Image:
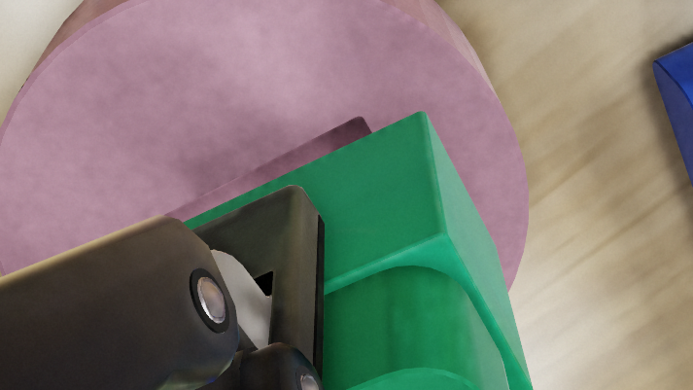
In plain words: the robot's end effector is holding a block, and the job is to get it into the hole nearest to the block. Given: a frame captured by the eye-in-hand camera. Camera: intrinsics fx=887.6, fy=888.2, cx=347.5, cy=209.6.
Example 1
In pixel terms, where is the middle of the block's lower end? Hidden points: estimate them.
(301, 253)

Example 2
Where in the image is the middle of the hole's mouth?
(264, 240)

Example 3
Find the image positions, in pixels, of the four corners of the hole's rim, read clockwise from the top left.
(96, 249), (361, 114), (429, 230), (180, 348)

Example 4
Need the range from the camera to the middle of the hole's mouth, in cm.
19.0 cm

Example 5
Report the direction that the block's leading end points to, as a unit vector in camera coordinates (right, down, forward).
[0.00, -0.51, 0.86]

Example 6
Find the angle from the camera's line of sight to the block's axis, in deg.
33.7

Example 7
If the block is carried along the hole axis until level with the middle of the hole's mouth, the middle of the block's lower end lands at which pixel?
(299, 178)

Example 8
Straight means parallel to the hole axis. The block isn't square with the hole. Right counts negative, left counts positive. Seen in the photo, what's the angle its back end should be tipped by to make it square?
-3.5°

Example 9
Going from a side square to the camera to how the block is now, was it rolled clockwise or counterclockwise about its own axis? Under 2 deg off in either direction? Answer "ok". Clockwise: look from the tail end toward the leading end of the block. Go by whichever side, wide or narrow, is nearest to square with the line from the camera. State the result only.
Counterclockwise

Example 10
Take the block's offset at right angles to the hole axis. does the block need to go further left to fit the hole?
yes

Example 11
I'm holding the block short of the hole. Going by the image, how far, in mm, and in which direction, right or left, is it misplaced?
7.3 mm, right

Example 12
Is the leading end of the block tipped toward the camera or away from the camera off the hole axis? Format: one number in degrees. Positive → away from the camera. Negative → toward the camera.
0.7

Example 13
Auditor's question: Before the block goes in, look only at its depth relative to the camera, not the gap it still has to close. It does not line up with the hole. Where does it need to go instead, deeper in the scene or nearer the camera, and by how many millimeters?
Deeper in the scene, 15.1 mm
